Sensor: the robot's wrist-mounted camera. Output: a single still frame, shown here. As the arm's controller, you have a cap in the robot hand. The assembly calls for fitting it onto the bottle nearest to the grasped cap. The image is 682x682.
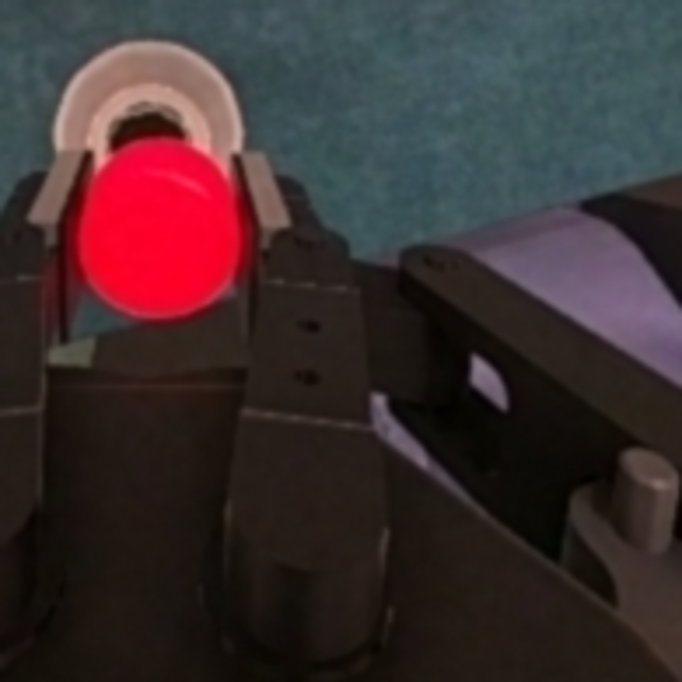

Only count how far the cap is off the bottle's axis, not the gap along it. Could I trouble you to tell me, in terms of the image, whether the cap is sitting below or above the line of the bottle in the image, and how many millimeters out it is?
Below, 7.6 mm
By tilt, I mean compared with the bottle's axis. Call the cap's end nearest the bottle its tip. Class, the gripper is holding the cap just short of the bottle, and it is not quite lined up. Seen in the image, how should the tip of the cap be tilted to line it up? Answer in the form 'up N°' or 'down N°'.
down 18°
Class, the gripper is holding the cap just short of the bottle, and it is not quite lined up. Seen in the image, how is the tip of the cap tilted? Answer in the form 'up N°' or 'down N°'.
up 18°
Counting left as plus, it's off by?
-2.6 mm
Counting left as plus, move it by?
2.6 mm
